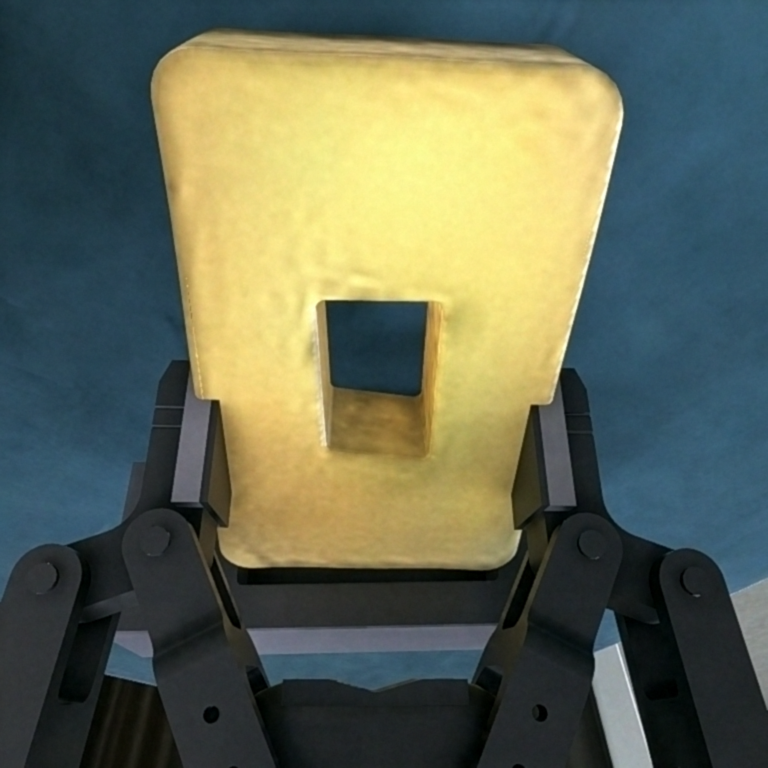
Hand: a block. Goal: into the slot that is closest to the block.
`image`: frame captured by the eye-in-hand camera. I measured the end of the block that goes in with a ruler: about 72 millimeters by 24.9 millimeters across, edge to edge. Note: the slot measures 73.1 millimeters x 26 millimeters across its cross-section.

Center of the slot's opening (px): [368, 537]
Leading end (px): [369, 533]
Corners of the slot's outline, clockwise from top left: [244, 495], [488, 493], [499, 580], [236, 585]
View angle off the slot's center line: 18°
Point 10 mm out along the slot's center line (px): [369, 525]
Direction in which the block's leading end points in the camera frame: [-0.04, 0.82, 0.57]
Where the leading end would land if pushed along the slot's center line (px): [367, 552]
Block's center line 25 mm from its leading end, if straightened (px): [371, 498]
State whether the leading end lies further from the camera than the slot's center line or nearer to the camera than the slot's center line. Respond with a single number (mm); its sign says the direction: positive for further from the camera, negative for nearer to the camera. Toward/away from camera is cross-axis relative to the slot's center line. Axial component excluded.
-4.4
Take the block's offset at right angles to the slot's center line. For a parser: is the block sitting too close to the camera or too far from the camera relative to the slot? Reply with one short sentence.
It is too close to the camera.
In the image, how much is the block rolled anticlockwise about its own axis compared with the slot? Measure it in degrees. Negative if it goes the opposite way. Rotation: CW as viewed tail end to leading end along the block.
-1
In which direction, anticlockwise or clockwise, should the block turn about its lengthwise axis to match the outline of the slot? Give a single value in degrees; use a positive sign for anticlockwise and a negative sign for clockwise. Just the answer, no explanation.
1
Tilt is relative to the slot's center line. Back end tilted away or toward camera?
away
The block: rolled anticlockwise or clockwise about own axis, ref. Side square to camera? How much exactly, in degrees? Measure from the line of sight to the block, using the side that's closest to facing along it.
Anticlockwise, 2°
